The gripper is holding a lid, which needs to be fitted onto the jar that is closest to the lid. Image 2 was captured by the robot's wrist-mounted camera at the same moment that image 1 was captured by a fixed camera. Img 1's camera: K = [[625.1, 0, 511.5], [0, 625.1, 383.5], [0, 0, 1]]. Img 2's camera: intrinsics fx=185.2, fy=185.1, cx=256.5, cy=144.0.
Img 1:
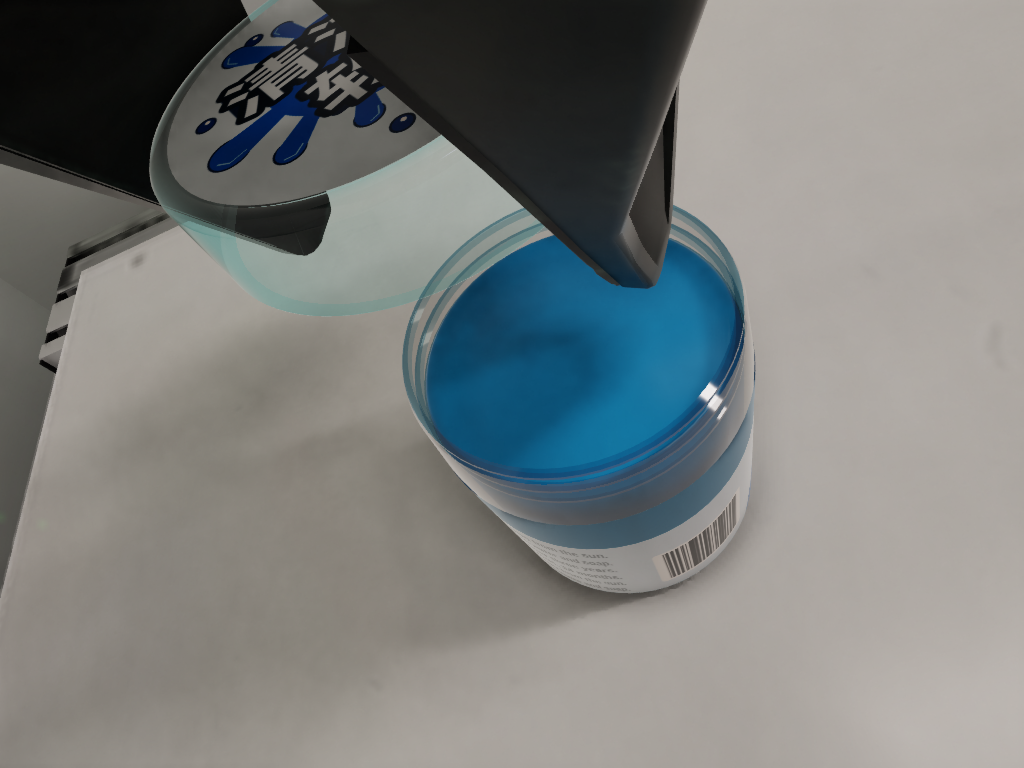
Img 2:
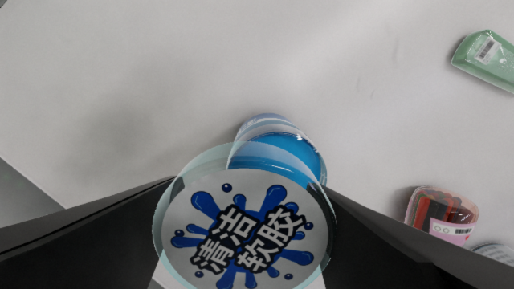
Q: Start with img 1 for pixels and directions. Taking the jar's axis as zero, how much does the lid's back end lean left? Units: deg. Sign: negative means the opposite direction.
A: 0

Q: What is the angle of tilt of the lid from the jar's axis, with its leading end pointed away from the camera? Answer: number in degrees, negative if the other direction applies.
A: -1

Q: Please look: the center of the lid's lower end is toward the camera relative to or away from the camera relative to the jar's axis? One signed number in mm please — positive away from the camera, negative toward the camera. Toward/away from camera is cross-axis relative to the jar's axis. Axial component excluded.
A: 15

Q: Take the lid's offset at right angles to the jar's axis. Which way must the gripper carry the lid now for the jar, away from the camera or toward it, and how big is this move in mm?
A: Toward the camera, 15 mm.

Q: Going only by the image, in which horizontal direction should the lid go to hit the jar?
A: Rightward

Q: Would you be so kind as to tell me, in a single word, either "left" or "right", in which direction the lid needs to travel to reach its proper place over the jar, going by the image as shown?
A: right
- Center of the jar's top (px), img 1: [559, 315]
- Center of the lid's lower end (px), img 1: [409, 143]
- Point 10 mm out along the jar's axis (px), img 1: [544, 279]
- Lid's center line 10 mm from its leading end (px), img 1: [376, 84]
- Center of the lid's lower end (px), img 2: [247, 213]
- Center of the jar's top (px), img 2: [276, 182]
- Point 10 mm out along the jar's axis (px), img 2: [278, 191]
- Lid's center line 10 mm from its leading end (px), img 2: [246, 231]
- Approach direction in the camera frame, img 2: [-0.02, -0.31, 0.95]
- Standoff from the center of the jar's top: 34 mm
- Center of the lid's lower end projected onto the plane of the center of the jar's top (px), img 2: [248, 175]
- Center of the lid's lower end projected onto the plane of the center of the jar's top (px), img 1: [486, 286]

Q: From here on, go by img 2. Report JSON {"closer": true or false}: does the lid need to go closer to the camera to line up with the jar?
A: {"closer": false}
